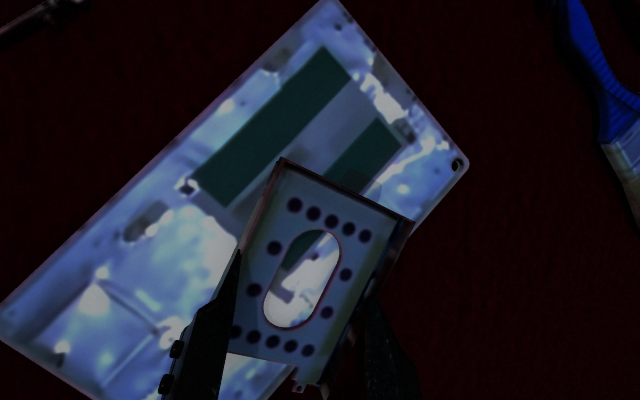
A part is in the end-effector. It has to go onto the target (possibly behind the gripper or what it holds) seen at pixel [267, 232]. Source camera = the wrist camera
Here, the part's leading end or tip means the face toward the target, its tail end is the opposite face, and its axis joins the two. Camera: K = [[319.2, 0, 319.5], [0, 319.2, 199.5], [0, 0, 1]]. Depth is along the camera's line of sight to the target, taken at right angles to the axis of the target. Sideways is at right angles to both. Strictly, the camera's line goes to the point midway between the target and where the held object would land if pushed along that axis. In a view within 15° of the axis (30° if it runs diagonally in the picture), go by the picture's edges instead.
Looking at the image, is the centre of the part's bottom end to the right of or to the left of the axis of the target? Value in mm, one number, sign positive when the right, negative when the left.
0.4
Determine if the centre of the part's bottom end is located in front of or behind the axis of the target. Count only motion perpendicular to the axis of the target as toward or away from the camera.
behind
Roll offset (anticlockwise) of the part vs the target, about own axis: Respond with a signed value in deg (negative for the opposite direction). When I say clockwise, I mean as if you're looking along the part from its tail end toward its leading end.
19.9
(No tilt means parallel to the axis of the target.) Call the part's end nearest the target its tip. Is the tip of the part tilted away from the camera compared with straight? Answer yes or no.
no
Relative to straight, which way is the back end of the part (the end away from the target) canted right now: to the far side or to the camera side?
Far side
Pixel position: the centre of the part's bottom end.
[298, 288]
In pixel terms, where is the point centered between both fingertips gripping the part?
[310, 270]
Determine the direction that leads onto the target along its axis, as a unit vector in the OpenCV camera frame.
[-0.25, -0.07, 0.97]
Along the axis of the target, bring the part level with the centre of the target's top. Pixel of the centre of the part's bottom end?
[294, 281]
